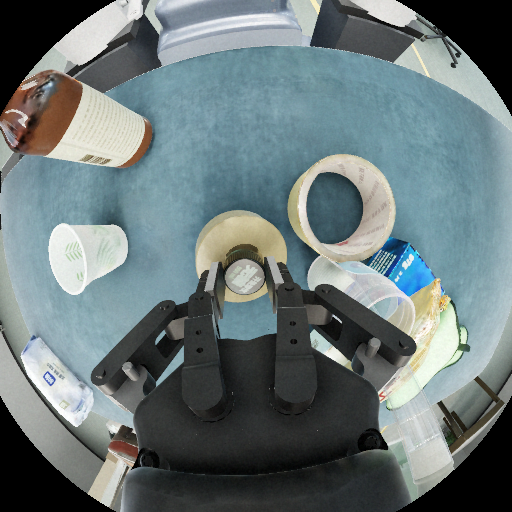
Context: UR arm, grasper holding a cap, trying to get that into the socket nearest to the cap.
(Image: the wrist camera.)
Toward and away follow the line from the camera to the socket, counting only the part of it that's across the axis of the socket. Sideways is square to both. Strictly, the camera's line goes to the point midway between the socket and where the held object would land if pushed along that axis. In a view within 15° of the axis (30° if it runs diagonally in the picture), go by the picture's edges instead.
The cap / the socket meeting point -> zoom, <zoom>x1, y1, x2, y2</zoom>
<zoom>190, 210, 290, 310</zoom>
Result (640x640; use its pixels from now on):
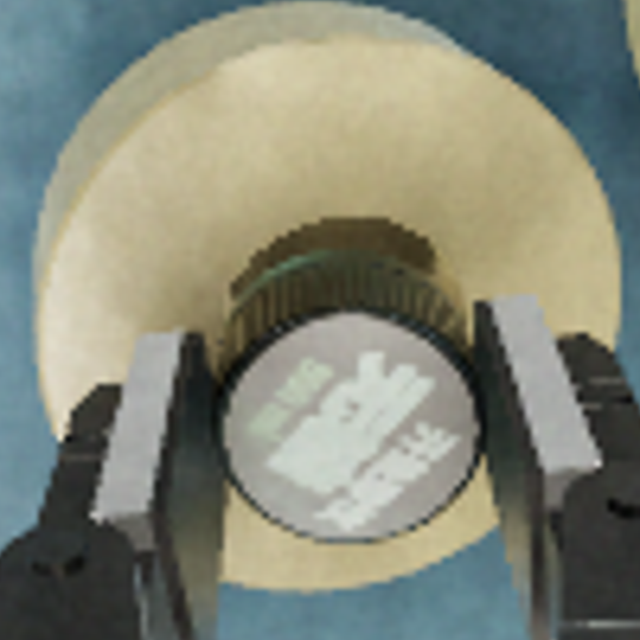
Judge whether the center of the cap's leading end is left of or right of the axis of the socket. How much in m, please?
Left, 0.002 m
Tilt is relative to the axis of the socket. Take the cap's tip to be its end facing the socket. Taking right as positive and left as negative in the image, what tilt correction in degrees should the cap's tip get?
-12°
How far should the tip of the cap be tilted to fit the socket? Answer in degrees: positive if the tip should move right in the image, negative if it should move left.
-12°
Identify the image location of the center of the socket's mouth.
(344, 338)
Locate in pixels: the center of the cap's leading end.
(344, 367)
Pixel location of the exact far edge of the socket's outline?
(399, 434)
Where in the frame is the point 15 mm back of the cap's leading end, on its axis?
(347, 430)
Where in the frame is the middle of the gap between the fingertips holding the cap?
(347, 417)
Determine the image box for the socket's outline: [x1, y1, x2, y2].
[216, 215, 466, 452]
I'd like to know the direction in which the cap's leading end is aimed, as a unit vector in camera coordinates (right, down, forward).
[-0.08, -0.41, 0.91]
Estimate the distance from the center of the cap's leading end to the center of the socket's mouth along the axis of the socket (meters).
0.009 m
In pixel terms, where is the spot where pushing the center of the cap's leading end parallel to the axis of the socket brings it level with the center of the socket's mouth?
(328, 338)
